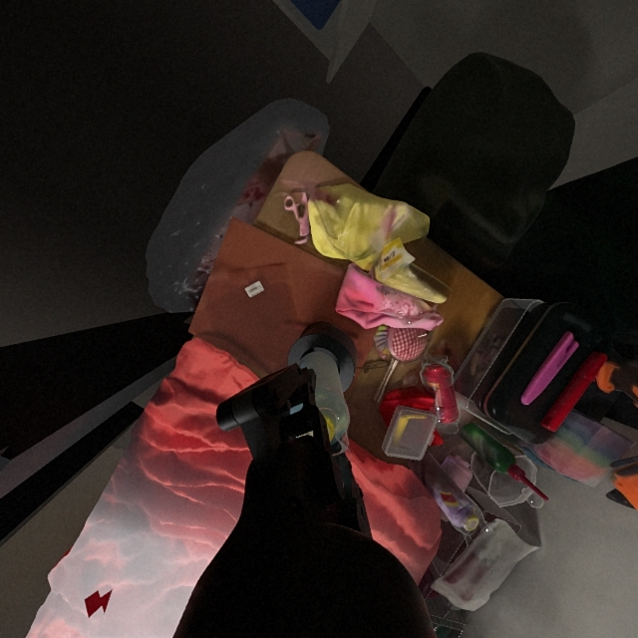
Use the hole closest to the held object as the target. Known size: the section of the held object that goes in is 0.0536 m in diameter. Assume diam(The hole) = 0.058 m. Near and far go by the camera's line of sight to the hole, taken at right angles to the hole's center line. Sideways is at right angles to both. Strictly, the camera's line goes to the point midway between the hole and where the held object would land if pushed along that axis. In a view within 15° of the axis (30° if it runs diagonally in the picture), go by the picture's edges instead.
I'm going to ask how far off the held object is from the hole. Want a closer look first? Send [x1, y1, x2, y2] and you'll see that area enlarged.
[230, 320, 330, 420]
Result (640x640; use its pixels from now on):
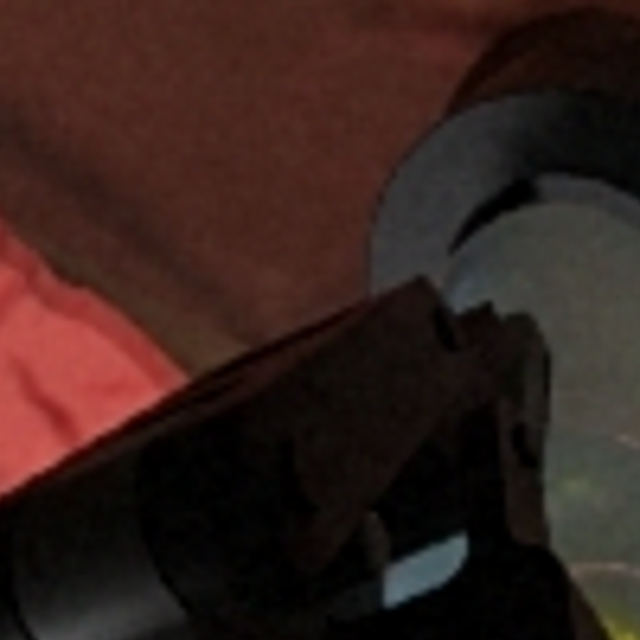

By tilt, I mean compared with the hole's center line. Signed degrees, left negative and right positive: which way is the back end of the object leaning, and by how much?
+12°

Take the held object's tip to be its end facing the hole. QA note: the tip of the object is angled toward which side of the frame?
Left

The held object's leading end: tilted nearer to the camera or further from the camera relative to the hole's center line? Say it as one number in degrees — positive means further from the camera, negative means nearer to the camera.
14

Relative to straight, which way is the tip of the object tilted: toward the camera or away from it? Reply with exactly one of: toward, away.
away

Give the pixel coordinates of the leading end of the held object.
(558, 322)

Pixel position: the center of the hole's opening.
(570, 303)

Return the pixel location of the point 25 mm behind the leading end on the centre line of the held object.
(558, 373)

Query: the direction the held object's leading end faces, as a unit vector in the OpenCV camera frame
[-0.01, -0.13, 0.99]

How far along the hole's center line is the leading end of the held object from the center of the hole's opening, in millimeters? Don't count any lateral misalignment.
Hard to tell at this size: probably 0 to 14 mm. A closer look would help.

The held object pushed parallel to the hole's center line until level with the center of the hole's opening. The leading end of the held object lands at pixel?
(570, 303)
